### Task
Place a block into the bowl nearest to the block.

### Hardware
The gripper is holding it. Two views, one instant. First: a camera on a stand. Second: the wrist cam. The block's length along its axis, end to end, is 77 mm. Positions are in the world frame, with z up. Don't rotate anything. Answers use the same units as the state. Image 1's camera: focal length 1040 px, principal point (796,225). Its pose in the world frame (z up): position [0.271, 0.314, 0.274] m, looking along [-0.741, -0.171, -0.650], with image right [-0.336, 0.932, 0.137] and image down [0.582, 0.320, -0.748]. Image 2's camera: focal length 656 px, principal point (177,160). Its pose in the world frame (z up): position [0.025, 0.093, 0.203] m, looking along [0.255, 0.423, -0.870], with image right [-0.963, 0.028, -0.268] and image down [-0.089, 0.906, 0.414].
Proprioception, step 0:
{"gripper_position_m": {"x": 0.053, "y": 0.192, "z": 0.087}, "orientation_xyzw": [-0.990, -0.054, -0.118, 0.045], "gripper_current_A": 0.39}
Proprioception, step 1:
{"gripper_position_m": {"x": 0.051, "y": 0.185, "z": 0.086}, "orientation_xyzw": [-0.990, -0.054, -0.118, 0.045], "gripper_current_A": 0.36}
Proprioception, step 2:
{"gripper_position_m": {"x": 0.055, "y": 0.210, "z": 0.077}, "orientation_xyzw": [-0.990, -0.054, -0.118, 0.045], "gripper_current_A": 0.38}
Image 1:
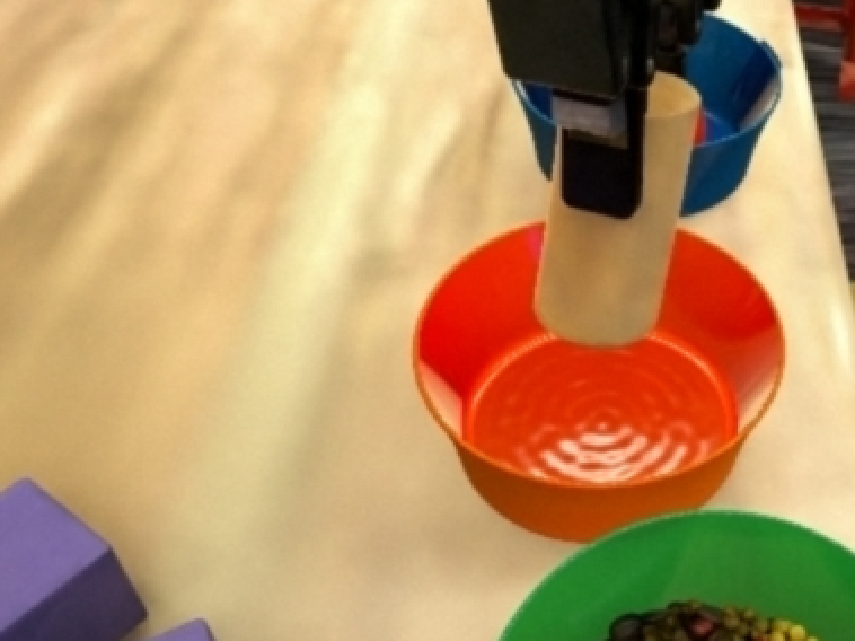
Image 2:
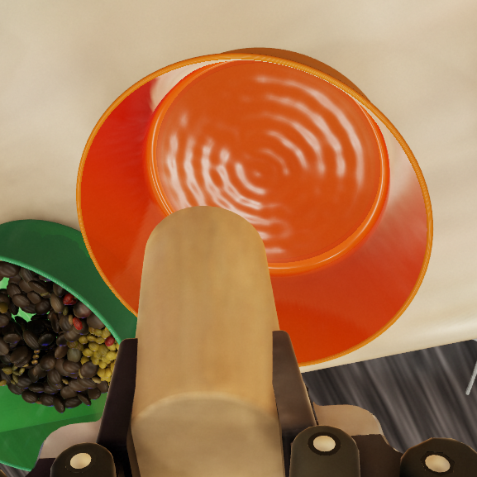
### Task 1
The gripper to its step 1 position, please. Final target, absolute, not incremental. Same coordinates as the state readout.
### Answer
{"x": 0.051, "y": 0.185, "z": 0.086}
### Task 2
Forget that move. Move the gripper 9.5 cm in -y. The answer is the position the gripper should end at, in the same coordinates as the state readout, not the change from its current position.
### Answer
{"x": 0.055, "y": 0.115, "z": 0.077}
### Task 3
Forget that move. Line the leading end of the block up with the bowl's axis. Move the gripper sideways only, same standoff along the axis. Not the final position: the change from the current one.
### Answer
{"x": -0.009, "y": -0.001, "z": 0.000}
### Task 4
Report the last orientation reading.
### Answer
[-0.990, -0.054, -0.118, 0.045]
